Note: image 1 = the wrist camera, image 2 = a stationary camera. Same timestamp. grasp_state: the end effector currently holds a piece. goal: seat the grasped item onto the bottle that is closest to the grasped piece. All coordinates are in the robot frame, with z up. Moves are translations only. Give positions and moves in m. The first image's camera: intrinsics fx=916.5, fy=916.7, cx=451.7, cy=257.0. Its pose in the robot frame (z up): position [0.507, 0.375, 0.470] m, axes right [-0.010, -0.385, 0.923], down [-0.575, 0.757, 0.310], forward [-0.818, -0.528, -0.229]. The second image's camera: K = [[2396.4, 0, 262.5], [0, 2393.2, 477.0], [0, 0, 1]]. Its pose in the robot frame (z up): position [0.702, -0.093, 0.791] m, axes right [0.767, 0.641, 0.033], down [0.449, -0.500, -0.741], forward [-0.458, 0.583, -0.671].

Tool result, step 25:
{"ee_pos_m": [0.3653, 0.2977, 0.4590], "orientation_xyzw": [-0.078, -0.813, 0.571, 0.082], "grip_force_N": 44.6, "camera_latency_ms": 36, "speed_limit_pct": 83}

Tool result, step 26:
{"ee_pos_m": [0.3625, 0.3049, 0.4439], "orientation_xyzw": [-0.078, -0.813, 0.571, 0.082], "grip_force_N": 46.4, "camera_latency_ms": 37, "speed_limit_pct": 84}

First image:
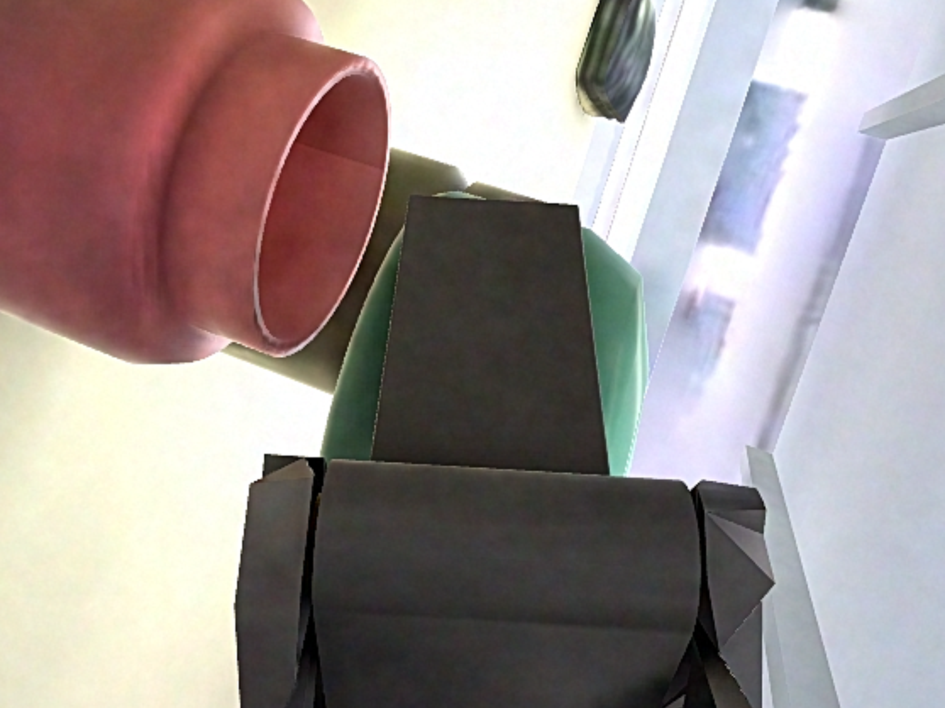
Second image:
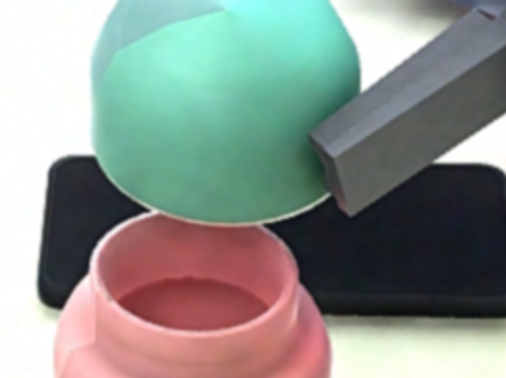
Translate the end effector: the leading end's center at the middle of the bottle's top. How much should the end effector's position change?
[0.0111, -0.0246, -0.0245]
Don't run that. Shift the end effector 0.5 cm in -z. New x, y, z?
[0.3625, 0.3049, 0.4389]
